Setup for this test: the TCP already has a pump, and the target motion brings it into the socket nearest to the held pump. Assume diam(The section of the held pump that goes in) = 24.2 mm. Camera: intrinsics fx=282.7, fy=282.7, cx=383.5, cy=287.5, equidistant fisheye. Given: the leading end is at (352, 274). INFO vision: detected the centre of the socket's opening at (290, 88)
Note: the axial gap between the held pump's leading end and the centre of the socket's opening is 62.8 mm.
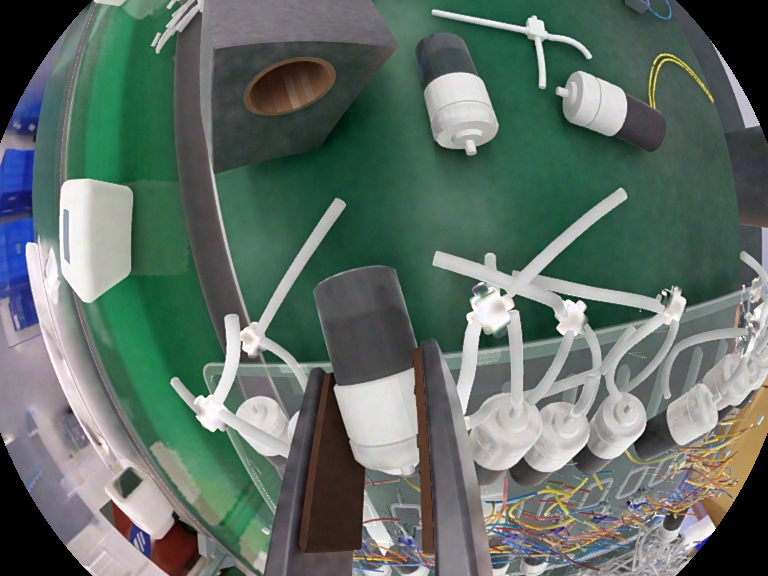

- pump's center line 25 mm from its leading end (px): (375, 359)
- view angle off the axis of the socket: 54 degrees
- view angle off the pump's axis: 76 degrees
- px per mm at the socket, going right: 3.2
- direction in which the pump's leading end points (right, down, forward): [-0.27, -0.95, 0.17]
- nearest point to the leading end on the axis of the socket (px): (355, 274)
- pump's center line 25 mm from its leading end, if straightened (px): (382, 351)
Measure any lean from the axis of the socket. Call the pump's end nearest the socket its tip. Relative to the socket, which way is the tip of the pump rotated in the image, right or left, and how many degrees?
Right, 6 degrees
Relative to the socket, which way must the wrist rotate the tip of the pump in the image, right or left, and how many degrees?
Left, 6 degrees
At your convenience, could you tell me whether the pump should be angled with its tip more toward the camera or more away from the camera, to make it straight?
Toward
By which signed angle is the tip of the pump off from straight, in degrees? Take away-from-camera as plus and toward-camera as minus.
+18°
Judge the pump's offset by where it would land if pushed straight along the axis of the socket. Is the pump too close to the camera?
No.
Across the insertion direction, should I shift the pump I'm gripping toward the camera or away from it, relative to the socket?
I should shift it toward the camera.
